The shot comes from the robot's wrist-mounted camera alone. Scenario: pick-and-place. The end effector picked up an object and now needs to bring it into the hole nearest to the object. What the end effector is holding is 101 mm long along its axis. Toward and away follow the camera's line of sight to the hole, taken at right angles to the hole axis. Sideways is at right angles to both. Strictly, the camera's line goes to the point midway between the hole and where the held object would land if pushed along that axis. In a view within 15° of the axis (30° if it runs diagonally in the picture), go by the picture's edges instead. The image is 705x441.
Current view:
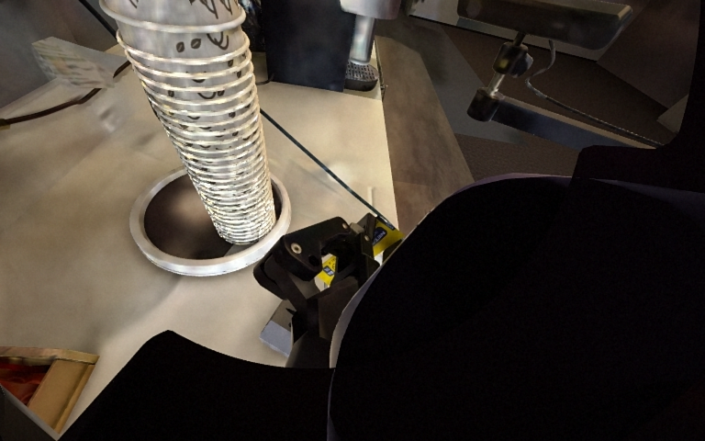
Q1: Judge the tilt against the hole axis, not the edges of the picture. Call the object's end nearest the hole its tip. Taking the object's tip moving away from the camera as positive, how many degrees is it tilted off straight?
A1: 1.8°
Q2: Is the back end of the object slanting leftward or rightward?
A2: It slants rightward.
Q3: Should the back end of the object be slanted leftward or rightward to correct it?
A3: It should be slanted leftward.
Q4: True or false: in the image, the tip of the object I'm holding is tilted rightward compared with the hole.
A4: False
